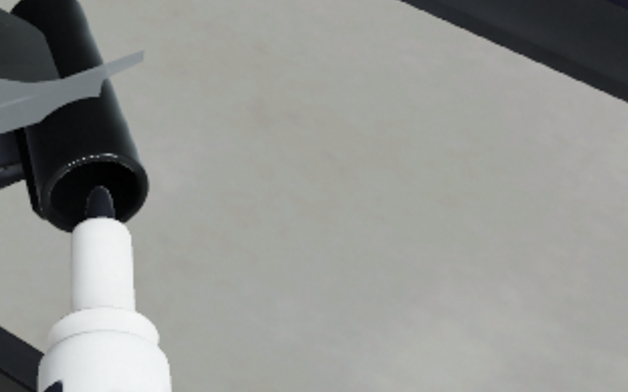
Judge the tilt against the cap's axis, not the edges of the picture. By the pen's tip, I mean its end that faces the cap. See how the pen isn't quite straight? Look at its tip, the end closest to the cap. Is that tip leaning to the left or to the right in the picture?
Right
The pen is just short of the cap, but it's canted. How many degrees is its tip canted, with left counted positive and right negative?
-11°
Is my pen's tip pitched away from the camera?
No.
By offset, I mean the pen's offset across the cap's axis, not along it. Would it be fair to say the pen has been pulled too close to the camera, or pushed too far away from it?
pulled
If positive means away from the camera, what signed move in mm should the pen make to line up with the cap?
+4.3 mm
